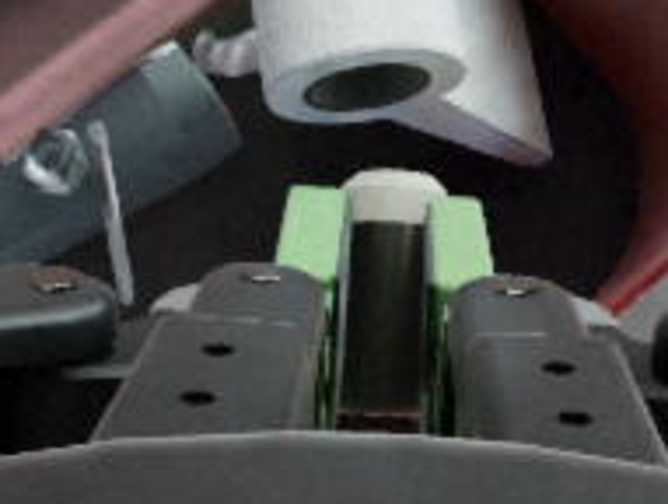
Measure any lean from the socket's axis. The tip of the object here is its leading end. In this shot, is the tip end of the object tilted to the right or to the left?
It's tilted to the right.
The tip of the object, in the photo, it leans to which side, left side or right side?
right
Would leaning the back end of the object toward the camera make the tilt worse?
No
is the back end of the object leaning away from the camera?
yes
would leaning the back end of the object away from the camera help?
no
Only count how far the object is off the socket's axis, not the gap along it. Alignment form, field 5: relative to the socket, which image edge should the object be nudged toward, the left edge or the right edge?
Left edge
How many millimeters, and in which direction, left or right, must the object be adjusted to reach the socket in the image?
1.7 mm, left
